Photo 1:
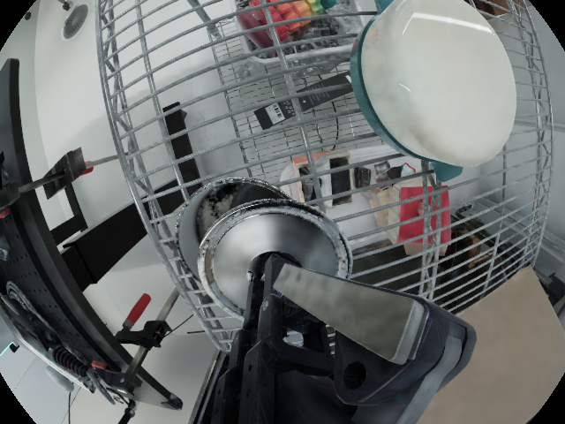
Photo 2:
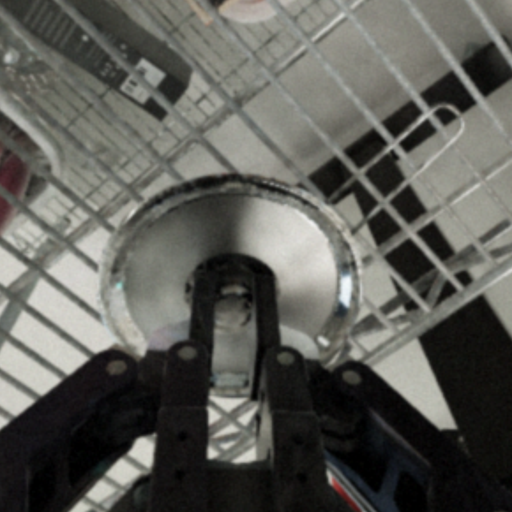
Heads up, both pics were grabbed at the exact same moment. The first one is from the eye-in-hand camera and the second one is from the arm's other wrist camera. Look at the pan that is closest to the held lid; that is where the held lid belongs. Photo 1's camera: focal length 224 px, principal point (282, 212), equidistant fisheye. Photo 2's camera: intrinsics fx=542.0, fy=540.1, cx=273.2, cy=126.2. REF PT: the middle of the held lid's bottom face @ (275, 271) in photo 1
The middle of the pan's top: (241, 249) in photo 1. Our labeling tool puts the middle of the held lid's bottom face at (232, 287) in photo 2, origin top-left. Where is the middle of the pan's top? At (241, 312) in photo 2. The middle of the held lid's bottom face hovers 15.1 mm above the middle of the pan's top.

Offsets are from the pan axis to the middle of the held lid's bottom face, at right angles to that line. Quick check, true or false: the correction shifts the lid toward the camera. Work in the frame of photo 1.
True
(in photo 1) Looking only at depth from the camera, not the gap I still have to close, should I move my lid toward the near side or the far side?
Toward the near side.
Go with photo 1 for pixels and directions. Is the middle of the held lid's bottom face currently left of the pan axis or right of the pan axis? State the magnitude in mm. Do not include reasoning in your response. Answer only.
Right, 24.3 mm
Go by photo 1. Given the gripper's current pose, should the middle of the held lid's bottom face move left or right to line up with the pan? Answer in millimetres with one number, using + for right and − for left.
-24.3
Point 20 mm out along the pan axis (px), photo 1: (236, 265)
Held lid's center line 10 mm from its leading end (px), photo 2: (232, 304)
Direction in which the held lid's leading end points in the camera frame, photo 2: [-0.06, -0.35, 0.94]
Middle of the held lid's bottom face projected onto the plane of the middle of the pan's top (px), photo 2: (232, 263)
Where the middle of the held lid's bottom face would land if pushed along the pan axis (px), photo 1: (275, 259)
